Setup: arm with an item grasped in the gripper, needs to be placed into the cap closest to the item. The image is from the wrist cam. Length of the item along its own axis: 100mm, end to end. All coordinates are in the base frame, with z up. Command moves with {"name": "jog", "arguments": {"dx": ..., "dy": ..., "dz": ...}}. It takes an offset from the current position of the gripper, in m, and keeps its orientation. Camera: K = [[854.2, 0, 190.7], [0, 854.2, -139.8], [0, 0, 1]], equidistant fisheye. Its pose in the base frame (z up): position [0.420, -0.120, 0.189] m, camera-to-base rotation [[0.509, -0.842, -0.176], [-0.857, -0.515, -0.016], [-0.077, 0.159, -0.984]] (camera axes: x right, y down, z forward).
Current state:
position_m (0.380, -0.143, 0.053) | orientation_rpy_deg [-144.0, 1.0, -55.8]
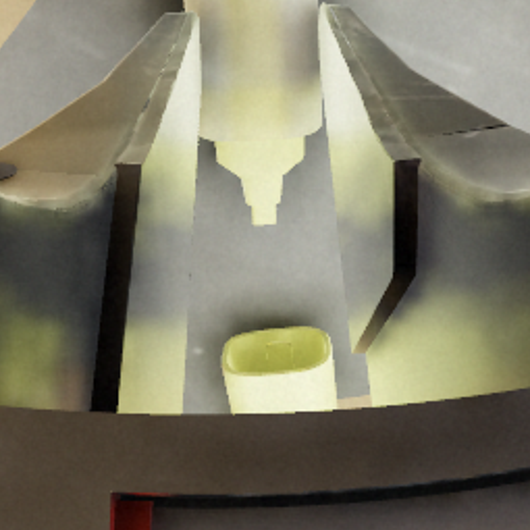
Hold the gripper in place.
{"name": "jog", "arguments": {"dx": 0.000, "dy": 0.000, "dz": 0.000}}
